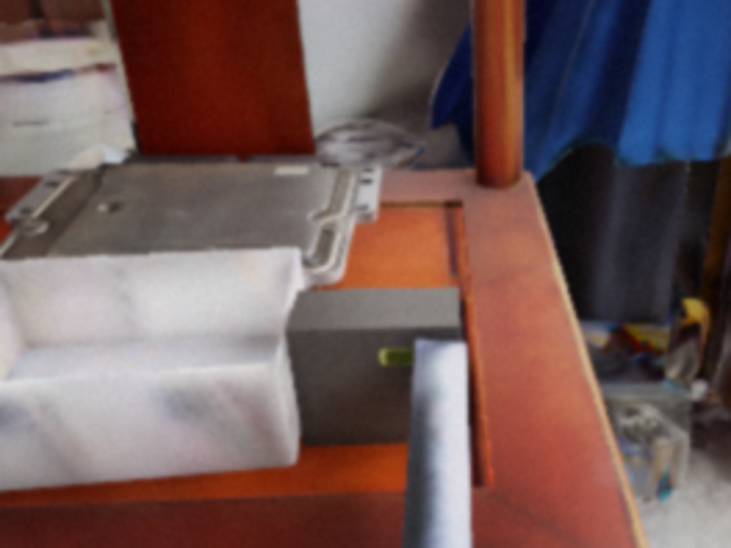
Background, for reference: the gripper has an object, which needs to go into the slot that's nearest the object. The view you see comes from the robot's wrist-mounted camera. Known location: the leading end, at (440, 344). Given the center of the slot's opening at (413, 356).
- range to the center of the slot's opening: 34.2 cm
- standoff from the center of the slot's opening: 3.3 mm
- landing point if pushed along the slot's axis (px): (440, 339)
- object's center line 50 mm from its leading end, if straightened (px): (438, 420)
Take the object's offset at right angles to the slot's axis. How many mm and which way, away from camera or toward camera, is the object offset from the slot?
8.4 mm toward the camera.
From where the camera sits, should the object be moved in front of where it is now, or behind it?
behind
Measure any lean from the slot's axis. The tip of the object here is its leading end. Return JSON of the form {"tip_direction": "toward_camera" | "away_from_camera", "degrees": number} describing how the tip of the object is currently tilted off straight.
{"tip_direction": "toward_camera", "degrees": 2}
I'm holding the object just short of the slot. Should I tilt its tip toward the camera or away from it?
Away from the camera.
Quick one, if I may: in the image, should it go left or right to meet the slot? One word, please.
left
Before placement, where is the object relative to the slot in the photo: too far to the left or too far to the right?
It's too far to the right.
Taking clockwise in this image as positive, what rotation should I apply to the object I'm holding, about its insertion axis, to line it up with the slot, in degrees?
-6°
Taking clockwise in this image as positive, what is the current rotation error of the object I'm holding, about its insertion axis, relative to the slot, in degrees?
+6°
